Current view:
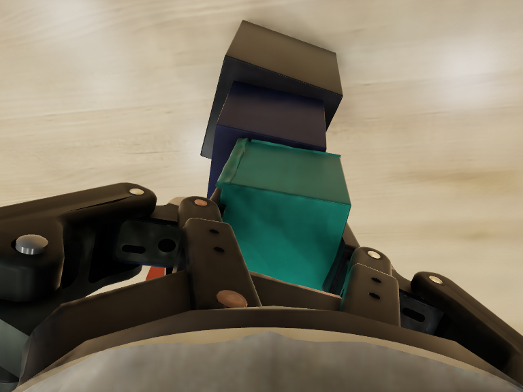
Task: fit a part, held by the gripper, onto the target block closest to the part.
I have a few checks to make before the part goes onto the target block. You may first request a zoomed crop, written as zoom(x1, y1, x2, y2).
zoom(160, 70, 420, 330)
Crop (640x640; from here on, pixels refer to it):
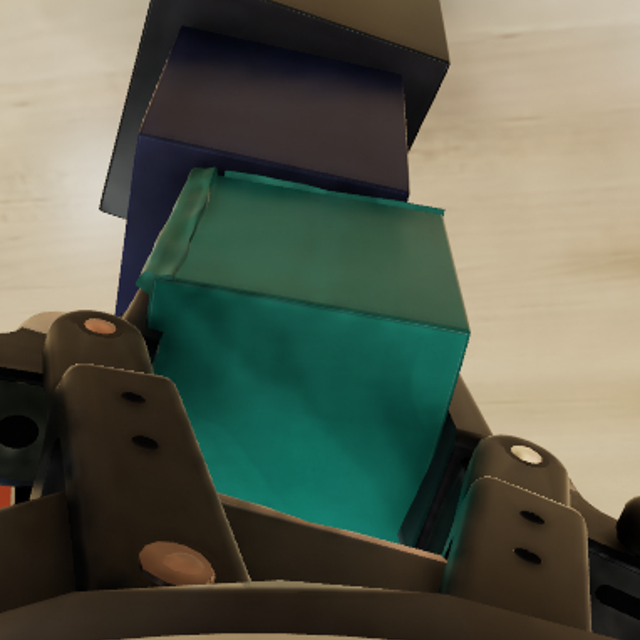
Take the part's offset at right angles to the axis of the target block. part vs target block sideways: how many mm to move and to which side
9.6 mm, left
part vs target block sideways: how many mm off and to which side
9.6 mm, right
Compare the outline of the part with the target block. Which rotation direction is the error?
Counterclockwise
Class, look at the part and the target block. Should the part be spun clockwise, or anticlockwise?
clockwise
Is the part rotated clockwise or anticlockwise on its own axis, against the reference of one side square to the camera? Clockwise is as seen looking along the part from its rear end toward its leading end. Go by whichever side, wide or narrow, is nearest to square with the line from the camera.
clockwise
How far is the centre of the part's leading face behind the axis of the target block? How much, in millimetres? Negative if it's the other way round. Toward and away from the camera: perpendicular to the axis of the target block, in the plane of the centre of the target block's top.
0.1
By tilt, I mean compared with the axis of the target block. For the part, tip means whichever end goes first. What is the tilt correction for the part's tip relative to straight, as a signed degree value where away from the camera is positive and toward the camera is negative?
-12°
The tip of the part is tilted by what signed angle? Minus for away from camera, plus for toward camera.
-12°
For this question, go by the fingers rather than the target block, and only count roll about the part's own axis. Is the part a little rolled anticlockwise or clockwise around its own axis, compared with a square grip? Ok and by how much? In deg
7° anticlockwise
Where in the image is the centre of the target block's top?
[249, 273]
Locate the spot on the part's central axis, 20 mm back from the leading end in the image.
[290, 349]
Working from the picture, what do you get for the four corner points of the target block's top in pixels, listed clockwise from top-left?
[135, 132], [413, 192], [343, 390], [109, 341]
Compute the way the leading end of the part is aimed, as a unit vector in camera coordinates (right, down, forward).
[0.09, -0.45, 0.89]
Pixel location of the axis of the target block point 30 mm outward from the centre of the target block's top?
[230, 379]
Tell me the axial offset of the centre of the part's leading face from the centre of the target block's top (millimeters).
5.3
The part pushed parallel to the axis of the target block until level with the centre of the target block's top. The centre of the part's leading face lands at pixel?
[298, 280]
